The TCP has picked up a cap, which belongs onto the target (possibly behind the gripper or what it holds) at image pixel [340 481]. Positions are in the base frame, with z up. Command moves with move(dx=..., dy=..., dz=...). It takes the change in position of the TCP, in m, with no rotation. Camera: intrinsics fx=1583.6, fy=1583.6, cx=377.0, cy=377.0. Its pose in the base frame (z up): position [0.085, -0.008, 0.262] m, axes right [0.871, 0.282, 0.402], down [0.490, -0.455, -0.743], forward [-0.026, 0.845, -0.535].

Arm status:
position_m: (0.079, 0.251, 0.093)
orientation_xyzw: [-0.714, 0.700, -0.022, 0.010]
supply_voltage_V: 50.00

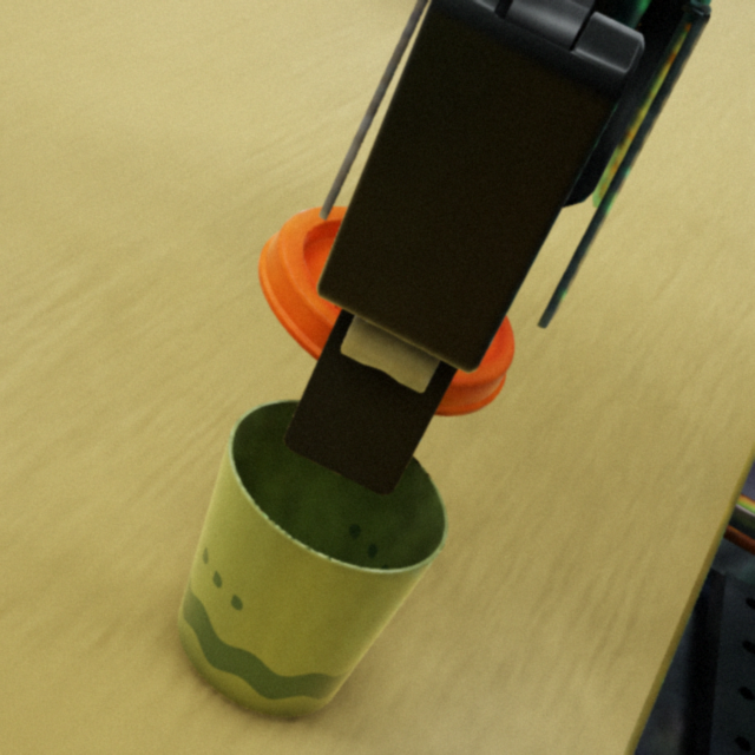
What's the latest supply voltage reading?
50.00 V

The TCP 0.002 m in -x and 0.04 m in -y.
move(dx=-0.002, dy=-0.040, dz=0.000)
